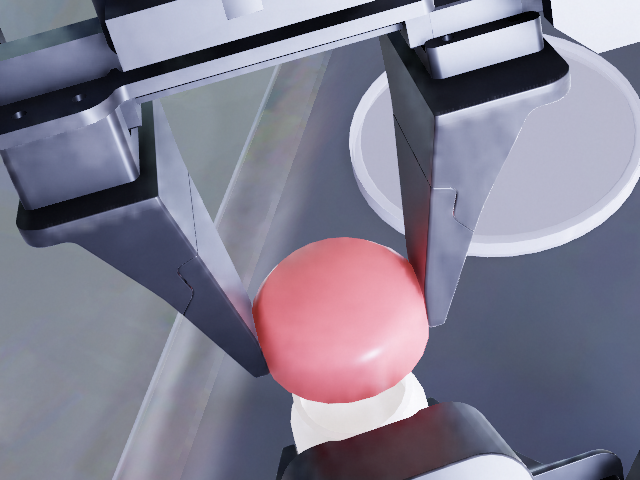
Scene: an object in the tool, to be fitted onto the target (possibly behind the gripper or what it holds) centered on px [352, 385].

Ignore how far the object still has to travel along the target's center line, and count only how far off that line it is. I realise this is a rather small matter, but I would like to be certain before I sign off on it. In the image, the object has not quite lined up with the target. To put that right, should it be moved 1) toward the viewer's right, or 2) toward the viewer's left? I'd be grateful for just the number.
2
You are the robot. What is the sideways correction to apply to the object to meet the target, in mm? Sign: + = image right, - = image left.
-1.2 mm
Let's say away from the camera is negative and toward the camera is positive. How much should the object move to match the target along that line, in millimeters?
-7.7 mm
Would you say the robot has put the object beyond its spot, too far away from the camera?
No
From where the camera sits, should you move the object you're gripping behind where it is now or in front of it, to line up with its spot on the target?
Behind
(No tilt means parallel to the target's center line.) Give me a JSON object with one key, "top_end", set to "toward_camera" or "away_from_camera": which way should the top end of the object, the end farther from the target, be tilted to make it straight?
{"top_end": "toward_camera"}
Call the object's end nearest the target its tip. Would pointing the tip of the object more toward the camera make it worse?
Yes
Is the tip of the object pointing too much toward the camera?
Yes
